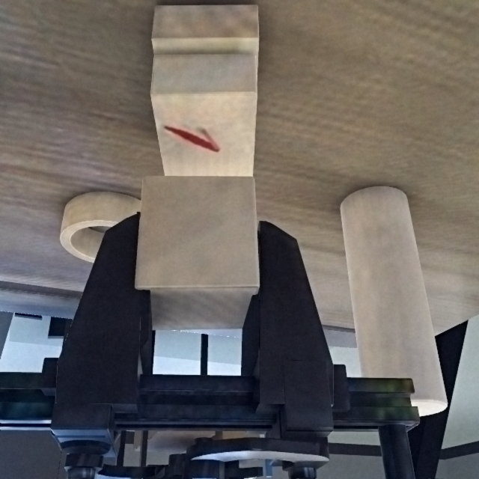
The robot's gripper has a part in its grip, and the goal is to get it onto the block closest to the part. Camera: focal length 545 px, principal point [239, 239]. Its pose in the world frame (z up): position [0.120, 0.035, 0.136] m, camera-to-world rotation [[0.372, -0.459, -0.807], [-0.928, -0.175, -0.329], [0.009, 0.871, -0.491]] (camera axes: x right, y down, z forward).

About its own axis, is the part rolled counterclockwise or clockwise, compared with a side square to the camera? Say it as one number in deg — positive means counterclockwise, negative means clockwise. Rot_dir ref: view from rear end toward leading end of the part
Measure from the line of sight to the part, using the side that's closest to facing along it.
1

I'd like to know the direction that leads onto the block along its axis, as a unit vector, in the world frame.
[0.00, 0.00, -1.00]
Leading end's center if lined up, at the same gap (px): [206, 225]

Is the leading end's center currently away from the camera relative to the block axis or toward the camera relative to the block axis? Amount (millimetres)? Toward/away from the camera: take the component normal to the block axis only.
Toward, 10 mm
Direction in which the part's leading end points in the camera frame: [-0.01, -0.87, 0.49]

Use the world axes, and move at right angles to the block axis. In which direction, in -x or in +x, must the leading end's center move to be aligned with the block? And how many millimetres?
-x, 9 mm
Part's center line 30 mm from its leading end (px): [195, 307]
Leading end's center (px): [198, 206]

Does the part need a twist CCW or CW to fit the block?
It needs a 3° twist CCW.

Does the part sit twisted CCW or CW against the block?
It sits twisted 3° CW.
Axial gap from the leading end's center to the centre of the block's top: 23 mm
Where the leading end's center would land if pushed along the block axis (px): [200, 140]
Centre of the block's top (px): [208, 162]
